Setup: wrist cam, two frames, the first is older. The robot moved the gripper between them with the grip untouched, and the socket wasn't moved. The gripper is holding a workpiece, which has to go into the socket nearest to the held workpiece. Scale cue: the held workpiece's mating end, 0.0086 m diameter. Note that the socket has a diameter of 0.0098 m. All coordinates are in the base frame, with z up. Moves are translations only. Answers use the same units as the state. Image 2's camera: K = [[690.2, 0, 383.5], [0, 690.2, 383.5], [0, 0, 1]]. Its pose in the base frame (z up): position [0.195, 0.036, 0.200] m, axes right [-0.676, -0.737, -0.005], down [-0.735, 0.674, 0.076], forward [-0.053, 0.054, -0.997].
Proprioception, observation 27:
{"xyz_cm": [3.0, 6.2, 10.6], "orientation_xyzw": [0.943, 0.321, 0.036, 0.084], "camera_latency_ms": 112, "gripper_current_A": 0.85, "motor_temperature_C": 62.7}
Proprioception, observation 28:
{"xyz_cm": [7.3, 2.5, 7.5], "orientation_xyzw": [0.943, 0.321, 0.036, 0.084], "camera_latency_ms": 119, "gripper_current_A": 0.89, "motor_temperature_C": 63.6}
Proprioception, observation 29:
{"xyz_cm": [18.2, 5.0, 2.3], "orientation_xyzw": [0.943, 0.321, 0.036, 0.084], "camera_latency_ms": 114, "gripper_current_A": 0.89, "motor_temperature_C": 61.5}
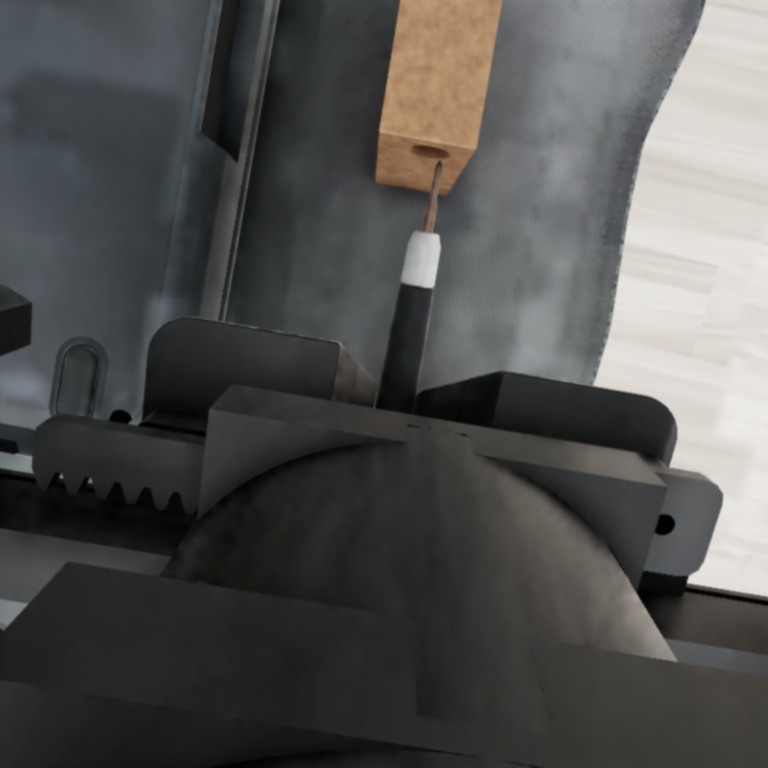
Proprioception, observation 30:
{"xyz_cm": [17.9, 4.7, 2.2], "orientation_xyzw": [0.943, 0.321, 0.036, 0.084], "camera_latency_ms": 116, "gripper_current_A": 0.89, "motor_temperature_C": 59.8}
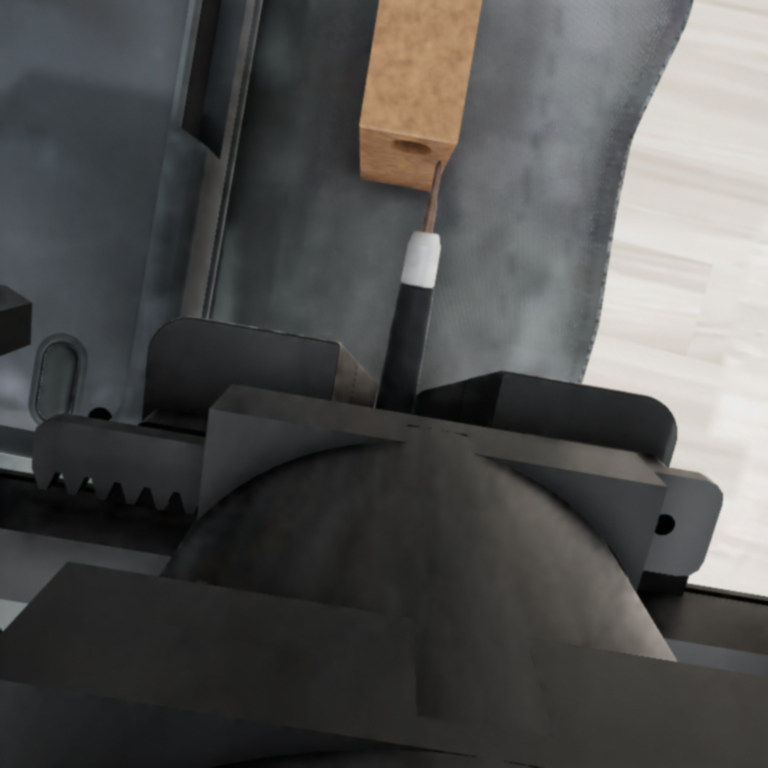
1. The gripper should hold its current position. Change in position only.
[0.0, 0.0, 0.0]
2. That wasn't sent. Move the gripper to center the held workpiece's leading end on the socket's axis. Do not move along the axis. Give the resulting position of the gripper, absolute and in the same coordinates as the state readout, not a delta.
[18.5, 5.1, 2.6]
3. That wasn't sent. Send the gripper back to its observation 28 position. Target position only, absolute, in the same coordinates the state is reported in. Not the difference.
[7.3, 2.5, 7.5]
